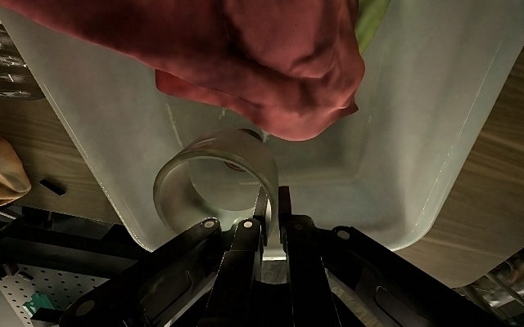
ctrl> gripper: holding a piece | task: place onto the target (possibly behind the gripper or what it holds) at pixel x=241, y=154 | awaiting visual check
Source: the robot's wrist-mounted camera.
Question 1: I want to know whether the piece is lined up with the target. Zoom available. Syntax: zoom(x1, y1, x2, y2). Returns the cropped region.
zoom(160, 120, 300, 260)
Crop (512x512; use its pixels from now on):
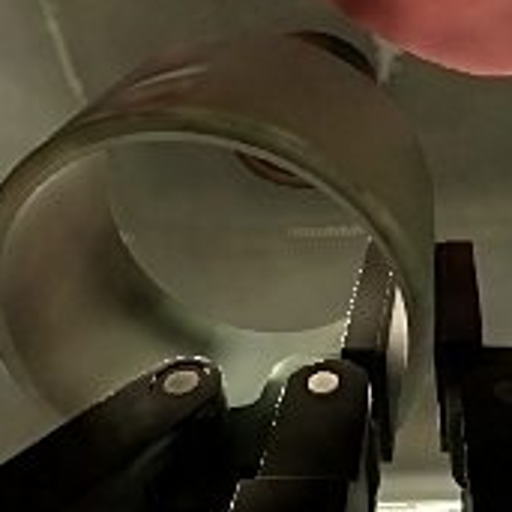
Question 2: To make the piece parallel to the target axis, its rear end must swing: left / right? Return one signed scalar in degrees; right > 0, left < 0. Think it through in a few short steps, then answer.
Leading end at (259, 207)
30 mm back along its center line: (225, 281)
If it were straight, that would be at (235, 287)
The difference has a component of 10.8 px left
At about 5.0 px/mm, that's 10.8 / 5.0 = 2.2 mm
Its rear end leans asin(2.2 / 30) = 4° that way, so its leading end points right
=> +4
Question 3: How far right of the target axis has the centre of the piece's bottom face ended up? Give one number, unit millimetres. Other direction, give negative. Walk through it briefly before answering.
Leading end at (259, 207), target at (301, 127)
Gap along the axis ≈ 46.6 mm
Pushed straight on, it lands at (284, 122)
Its miss has a component of 17.4 px left
Scale that way ≈ 3.36 px/mm
Offset = 17.4 / 3.36 = 5.2 mm
=> -5.2
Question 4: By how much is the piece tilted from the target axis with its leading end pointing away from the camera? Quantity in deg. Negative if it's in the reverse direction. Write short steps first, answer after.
Leading end at (259, 207)
30 mm back along its center line: (225, 281)
If it were straight, that would be at (235, 287)
The difference has a component of 3.2 px closer to the camera
At about 3.83 px/mm, that's 3.2 / 3.83 = 0.8 mm
Its rear end leans asin(0.8 / 30) = 2° that way, so its leading end points farther from the camera
=> +2
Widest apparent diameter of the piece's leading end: 358 px
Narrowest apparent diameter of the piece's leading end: 305 px
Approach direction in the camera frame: [0.02, -0.48, 0.88]
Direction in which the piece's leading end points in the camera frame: [0.08, -0.44, 0.90]
